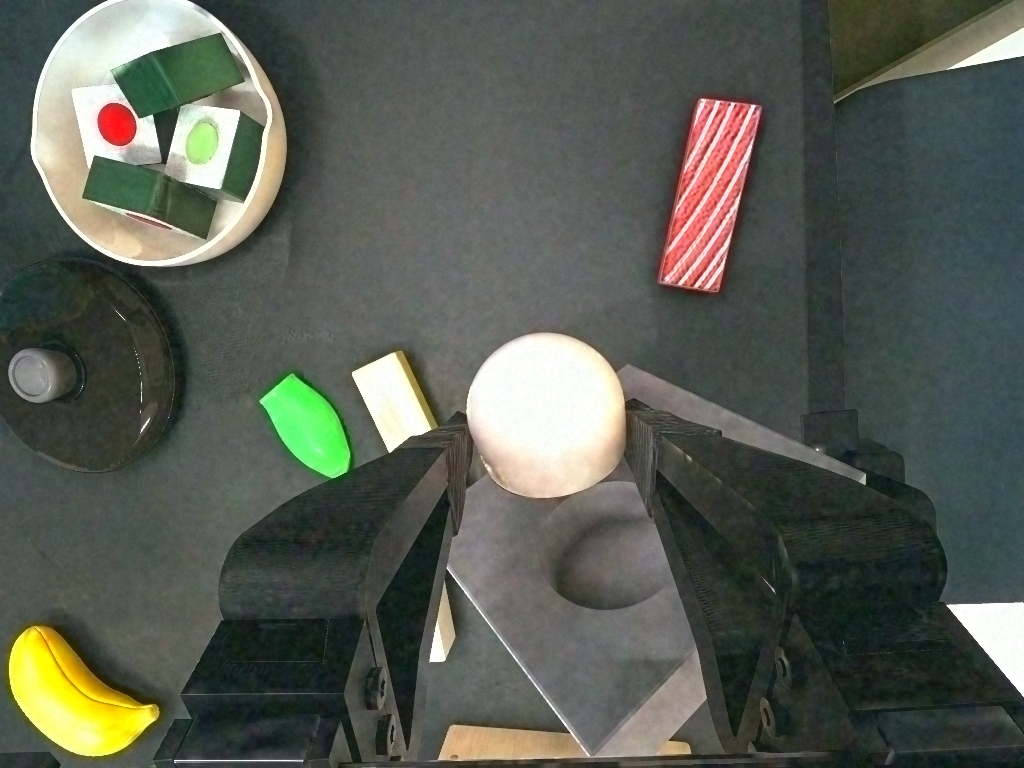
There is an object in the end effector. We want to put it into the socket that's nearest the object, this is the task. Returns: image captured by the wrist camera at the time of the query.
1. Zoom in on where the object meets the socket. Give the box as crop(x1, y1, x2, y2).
crop(330, 200, 740, 610)
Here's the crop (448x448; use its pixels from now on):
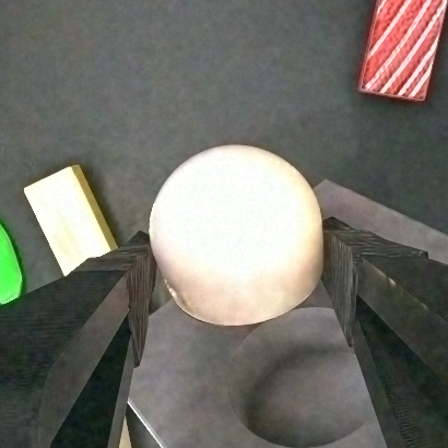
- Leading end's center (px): x=245, y=271
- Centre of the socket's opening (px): x=304, y=370
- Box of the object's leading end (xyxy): [170, 224, 323, 329]
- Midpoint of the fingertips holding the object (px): x=237, y=239
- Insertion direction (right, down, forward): [0.33, 0.75, 0.58]
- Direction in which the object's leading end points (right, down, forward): [0.22, 0.81, 0.54]
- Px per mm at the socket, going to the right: 4.0
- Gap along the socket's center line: 29.4 mm
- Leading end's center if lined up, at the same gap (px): x=274, y=293
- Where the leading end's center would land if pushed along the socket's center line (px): x=276, y=347

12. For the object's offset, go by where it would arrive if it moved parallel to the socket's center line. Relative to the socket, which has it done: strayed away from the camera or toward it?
away

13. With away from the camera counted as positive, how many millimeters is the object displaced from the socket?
10.1 mm

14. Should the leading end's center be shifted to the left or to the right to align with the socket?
Right

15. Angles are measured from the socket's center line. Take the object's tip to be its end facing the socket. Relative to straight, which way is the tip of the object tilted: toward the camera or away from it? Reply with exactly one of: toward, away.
toward

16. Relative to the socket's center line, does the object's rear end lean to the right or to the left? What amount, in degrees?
Right, 7.3°
